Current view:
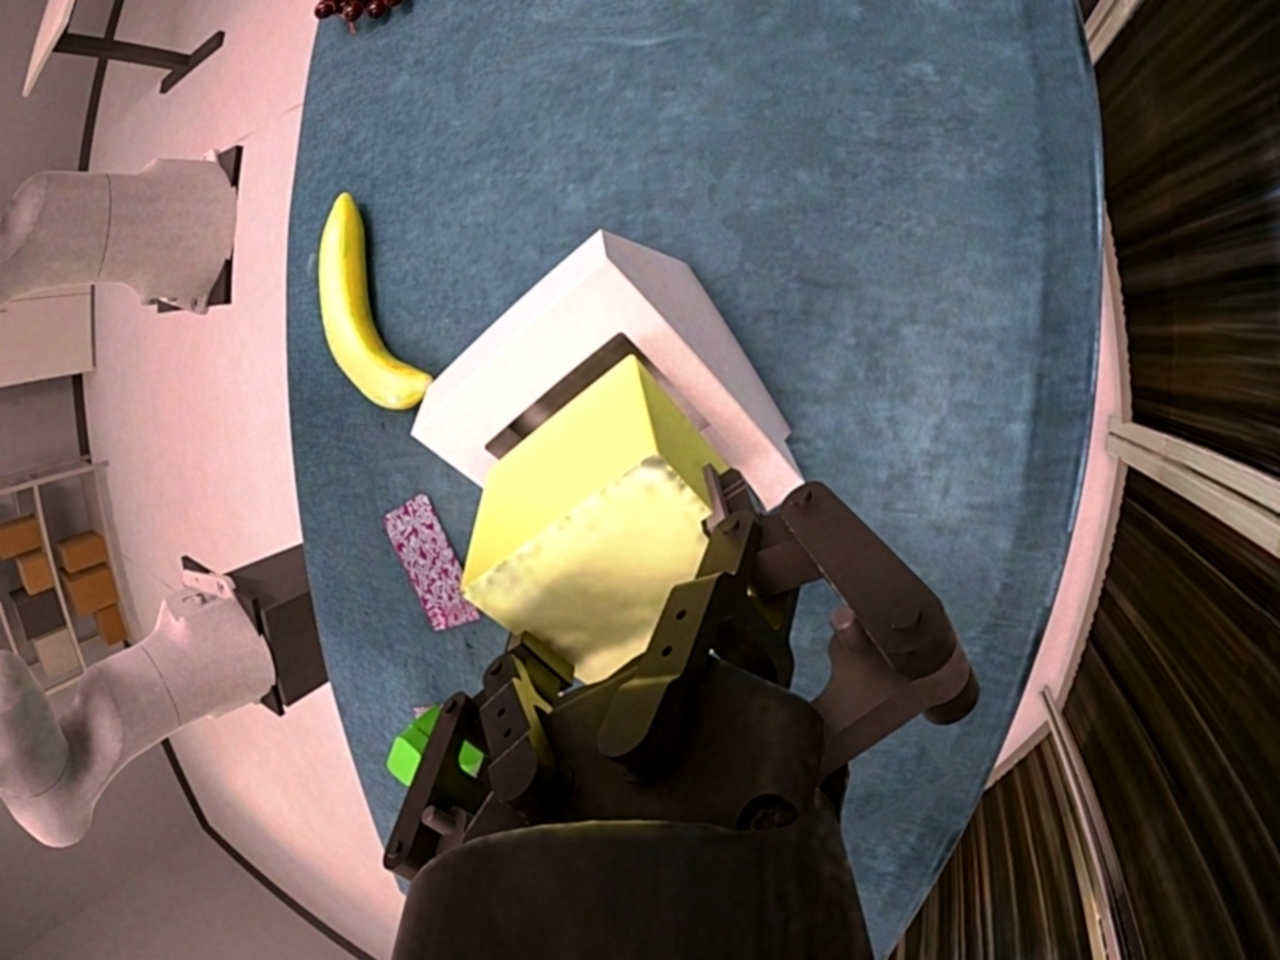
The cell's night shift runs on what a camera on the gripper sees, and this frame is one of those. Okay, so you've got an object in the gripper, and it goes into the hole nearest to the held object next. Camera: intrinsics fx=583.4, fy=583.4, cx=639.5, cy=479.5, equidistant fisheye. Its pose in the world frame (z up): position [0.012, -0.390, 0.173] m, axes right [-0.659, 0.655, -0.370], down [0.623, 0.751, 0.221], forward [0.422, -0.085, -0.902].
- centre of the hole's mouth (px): (610, 448)

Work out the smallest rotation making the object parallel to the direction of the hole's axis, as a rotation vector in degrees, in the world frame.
[-6, 4, -3]
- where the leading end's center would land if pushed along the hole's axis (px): (614, 454)
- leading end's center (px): (617, 476)
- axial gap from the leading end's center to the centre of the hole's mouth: 13.7 mm
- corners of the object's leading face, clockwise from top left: (486, 468), (632, 352), (742, 483), (605, 575)
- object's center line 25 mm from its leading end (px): (621, 513)

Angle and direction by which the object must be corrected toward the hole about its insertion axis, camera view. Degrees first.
2° counterclockwise

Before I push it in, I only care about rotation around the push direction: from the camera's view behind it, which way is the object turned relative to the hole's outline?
Clockwise

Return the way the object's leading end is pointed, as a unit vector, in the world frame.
[0.09, -0.53, -0.85]
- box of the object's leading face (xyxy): [486, 352, 742, 575]

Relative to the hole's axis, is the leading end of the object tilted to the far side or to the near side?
far side

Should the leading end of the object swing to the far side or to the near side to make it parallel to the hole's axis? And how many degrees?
8 degrees to the near side
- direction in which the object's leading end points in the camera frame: [-0.09, -0.52, 0.85]

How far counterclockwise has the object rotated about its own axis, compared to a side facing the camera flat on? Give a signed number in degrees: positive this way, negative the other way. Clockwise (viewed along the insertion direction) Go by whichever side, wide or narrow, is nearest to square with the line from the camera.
34

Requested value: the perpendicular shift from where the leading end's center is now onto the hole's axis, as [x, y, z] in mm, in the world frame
[-1.6, -2.6, 2.0]

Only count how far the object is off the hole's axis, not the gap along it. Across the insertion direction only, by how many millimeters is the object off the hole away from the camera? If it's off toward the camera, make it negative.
+3.4 mm

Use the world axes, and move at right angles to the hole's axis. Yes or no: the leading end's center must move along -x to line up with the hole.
yes
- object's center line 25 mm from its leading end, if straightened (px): (622, 521)
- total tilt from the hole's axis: 8 degrees
